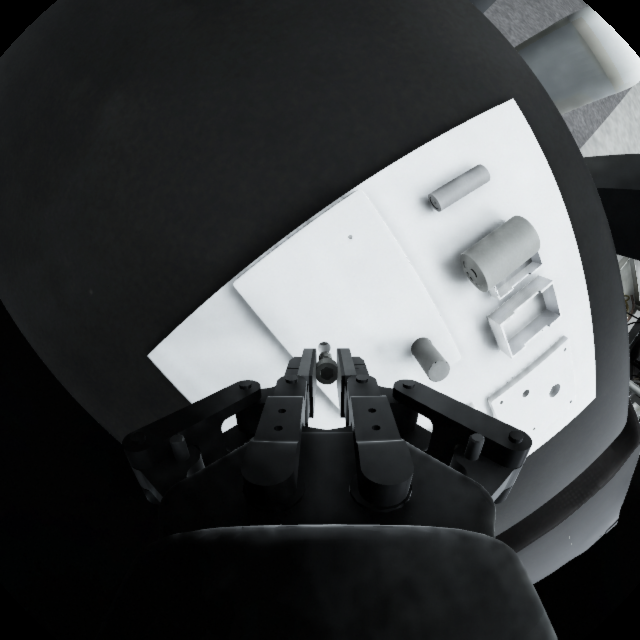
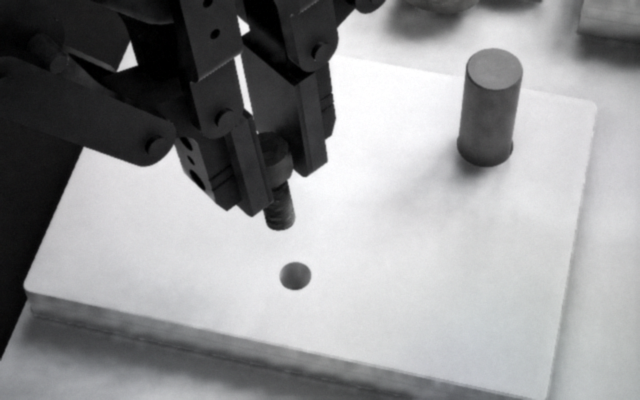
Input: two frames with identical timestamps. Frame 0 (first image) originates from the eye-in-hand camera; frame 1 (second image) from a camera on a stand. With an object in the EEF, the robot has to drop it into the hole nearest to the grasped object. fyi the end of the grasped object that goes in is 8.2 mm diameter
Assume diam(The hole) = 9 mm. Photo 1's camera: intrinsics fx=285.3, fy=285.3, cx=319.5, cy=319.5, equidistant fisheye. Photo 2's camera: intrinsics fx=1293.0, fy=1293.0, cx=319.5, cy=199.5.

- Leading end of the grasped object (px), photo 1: (325, 357)
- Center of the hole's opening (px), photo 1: (324, 347)
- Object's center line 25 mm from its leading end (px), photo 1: (326, 371)
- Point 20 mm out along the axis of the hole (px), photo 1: (324, 361)
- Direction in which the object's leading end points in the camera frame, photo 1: [-0.01, -0.18, 0.98]
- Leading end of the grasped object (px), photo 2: (281, 220)
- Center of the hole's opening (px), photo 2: (295, 275)
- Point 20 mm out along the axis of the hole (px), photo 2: (292, 238)
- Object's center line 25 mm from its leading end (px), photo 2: (266, 158)
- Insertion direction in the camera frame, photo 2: [0.02, 0.56, 0.83]
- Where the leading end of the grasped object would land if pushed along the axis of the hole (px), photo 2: (285, 264)
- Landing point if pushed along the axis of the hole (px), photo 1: (324, 342)

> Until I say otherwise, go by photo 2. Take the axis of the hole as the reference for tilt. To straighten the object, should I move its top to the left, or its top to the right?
Top to the right

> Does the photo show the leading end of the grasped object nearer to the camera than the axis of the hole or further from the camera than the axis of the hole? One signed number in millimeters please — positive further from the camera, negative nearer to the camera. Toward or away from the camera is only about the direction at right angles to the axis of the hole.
3.9

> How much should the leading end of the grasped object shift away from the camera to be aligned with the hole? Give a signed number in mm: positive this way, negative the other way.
-3.9

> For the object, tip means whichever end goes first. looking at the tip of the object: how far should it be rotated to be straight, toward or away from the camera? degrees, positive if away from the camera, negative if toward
+7.7°
